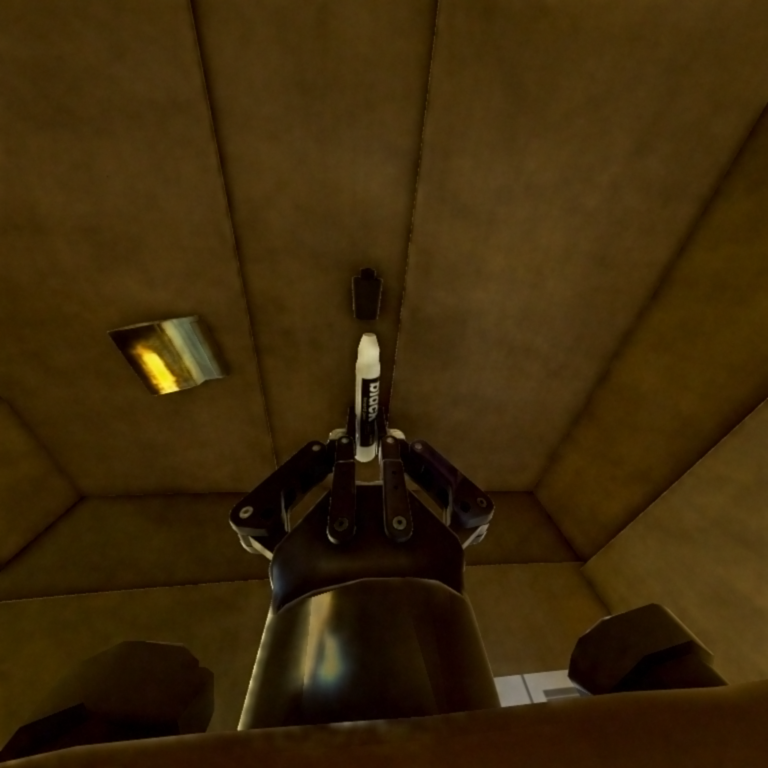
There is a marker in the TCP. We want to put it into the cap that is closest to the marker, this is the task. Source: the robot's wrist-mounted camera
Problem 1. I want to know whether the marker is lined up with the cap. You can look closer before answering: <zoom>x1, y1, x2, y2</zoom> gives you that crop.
<zoom>310, 300, 420, 410</zoom>
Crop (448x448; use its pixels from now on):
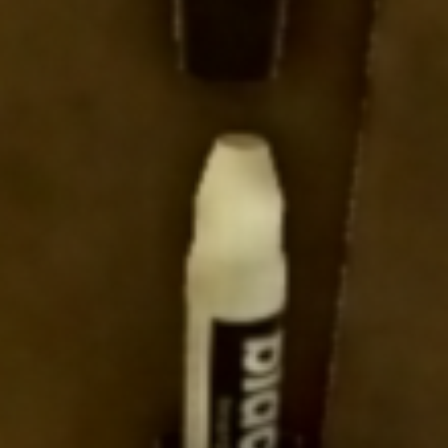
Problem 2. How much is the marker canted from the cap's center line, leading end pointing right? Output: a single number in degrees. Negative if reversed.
-0.3
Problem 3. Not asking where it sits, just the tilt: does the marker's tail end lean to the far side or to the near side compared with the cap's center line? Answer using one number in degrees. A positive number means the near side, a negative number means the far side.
-0.5
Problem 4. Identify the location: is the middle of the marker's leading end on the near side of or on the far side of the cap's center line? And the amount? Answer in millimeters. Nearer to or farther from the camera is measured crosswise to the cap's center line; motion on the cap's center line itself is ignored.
Hard to tell from this view: probably between 7.0 mm to the near side and 5.0 mm to the far side. A closer look or another angle would help.
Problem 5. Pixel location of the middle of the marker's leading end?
(241,141)
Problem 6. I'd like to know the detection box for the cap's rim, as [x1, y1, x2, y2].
[181, 59, 274, 81]
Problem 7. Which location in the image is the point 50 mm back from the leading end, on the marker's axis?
(231,399)
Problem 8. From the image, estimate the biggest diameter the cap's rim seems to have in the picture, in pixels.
94 px
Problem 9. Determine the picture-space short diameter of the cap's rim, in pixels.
21 px
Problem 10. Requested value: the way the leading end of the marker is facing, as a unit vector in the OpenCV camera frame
[0.07, -0.87, -0.48]
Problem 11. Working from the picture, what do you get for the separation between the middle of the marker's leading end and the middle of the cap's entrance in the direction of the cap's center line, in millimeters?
11.5 mm
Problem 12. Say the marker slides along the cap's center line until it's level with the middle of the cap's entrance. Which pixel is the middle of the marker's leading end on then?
(245,70)
